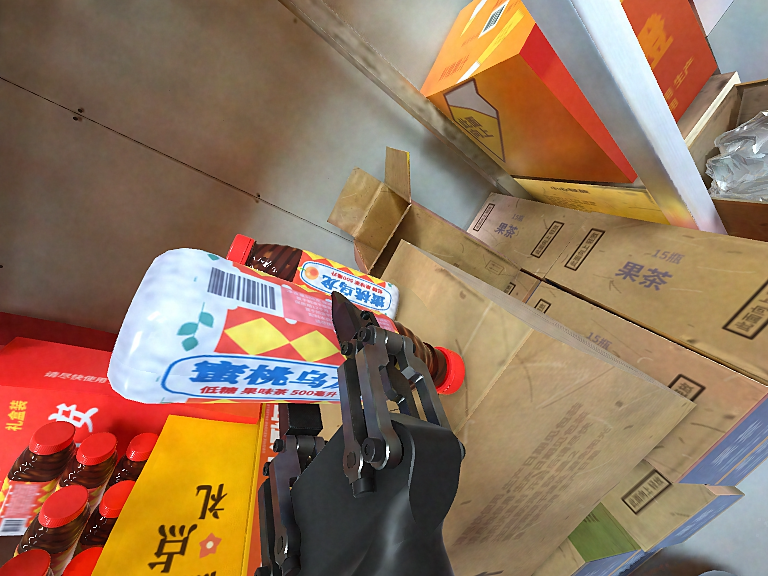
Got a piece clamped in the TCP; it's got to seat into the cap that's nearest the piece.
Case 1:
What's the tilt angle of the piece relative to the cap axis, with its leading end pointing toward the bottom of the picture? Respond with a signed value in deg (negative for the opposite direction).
-3
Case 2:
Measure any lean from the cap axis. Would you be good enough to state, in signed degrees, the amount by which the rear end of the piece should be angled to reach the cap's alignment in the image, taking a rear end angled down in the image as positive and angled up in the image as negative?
-3°
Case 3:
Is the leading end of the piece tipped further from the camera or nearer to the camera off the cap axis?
further
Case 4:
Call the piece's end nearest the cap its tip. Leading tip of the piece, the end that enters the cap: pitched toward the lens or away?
Away
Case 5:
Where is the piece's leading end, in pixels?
[431, 367]
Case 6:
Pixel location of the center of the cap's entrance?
[435, 368]
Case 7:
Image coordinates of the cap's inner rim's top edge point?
[439, 349]
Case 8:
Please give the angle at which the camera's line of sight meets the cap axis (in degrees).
48°
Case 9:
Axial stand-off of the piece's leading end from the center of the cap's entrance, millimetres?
5.4 mm
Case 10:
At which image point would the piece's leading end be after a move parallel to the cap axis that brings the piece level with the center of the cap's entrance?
[435, 368]
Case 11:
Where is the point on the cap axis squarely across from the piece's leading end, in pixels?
[430, 367]
